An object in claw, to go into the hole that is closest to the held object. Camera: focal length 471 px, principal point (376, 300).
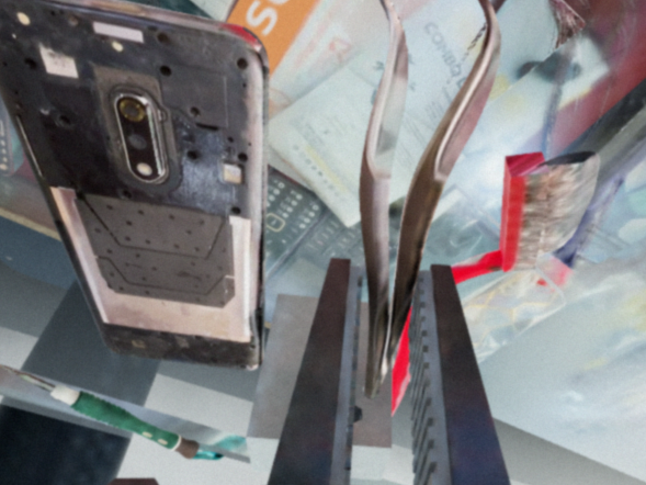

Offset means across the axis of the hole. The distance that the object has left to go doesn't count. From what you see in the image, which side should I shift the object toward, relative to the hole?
The left

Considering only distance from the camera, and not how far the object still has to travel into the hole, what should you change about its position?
Move it farther from the camera

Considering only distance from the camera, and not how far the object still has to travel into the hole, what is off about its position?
It is too close to the camera

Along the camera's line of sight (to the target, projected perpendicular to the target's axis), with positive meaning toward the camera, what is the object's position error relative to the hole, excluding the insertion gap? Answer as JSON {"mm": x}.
{"mm": 2}
